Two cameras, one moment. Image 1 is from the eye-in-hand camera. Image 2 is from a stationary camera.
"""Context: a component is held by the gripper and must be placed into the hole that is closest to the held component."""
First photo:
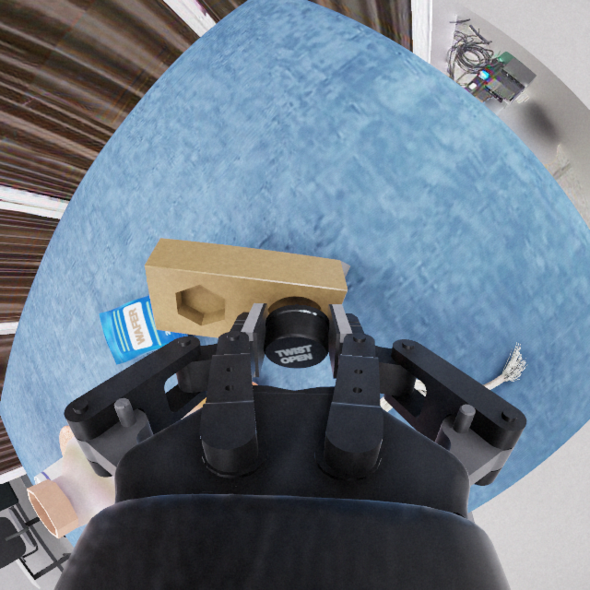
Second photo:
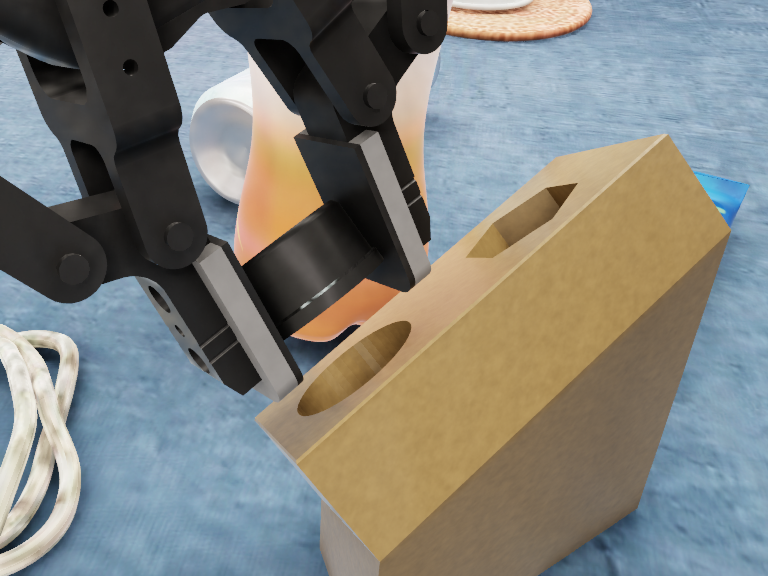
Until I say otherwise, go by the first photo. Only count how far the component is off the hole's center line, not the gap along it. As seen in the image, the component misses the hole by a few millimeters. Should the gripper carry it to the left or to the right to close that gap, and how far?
To the left, 1.5 mm

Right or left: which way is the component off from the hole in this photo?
It's off to the right.

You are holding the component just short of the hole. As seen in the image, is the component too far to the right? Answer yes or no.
Yes

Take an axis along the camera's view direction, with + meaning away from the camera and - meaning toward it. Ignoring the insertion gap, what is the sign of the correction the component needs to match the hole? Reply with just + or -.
+

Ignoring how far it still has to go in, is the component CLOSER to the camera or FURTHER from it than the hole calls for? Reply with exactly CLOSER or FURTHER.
CLOSER

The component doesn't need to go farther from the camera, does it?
Yes, it does.

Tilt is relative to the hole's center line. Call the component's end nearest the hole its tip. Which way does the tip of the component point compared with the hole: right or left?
Right

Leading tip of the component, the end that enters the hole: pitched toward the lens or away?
Toward the lens

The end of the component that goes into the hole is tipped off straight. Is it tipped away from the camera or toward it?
toward

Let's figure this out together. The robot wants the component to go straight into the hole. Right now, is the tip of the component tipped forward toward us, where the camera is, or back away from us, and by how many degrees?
Forward toward us, 6 degrees.
